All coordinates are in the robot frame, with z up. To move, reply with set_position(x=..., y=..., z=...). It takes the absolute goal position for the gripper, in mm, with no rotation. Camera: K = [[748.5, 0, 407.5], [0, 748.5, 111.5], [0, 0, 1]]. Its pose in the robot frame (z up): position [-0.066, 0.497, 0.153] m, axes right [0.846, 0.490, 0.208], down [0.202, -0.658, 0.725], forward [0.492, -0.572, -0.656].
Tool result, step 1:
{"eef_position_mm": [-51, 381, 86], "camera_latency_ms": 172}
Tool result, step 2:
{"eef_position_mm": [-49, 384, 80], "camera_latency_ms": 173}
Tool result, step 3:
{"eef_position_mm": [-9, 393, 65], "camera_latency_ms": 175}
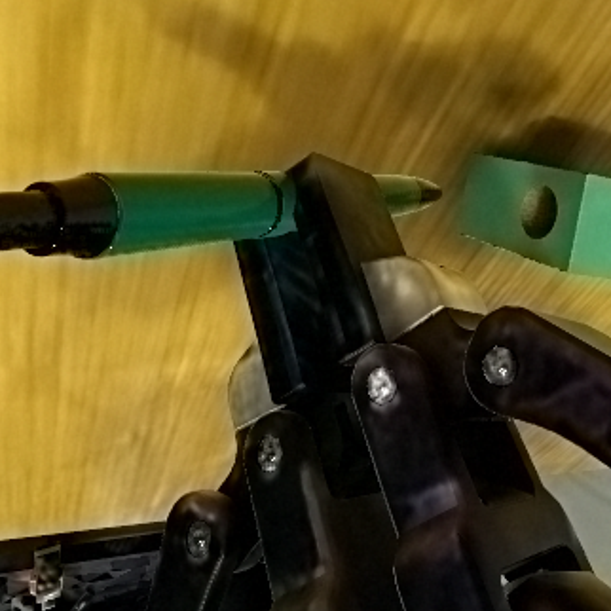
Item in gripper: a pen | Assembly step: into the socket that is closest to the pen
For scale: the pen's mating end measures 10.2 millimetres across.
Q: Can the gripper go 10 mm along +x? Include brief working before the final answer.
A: Now at [-9, 393, 65]
Move by [10, 0, 0]
x: -9 + 10 = 1
y: 393 + 0 = 393
z: 65 + 0 = 65
So: set_position(x=1, y=393, z=65)
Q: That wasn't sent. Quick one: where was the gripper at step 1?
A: [-51, 381, 86]
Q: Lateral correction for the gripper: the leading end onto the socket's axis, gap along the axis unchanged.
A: set_position(x=-9, y=396, z=68)
